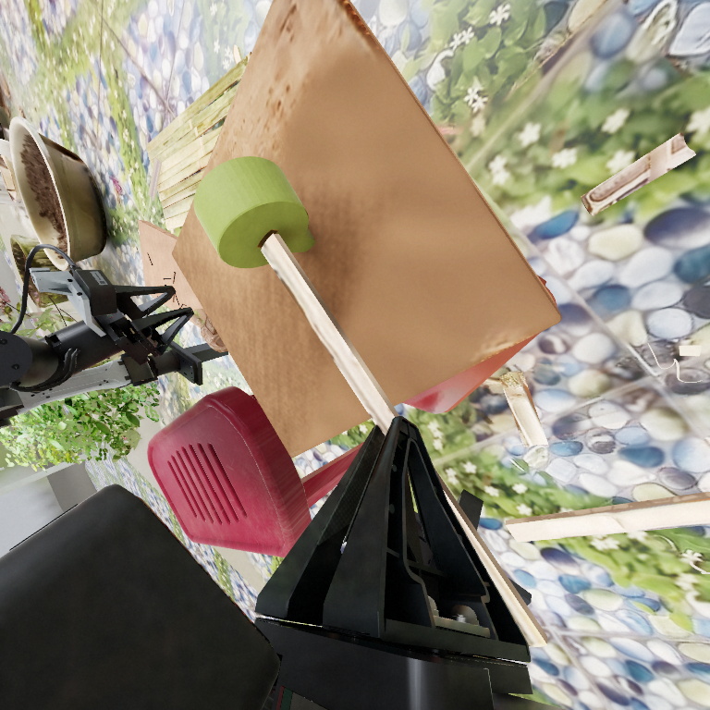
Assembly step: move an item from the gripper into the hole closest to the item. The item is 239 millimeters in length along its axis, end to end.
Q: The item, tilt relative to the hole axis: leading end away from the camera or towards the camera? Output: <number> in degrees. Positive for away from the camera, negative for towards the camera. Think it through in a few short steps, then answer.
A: If it were straight, the item would be seen about 59° from end-on
It's seen about 60° from end-on
Its back end leans 60 - 59 = 1° away from the camera, so its leading end points towards the camera
Final answer: -1

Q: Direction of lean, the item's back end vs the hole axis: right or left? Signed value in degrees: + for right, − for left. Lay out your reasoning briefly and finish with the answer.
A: Leading end at (268, 242)
50 mm back along its center line: (321, 321)
If it were straight, that would be at (316, 323)
The difference has a component of 5.8 px right
At about 1.94 px/mm, that's 5.8 / 1.94 = 3.0 mm
Its back end leans asin(3.0 / 50) = 3° that way, so its leading end points left
Final answer: 3
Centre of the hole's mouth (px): (266, 239)
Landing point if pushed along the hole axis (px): (266, 238)
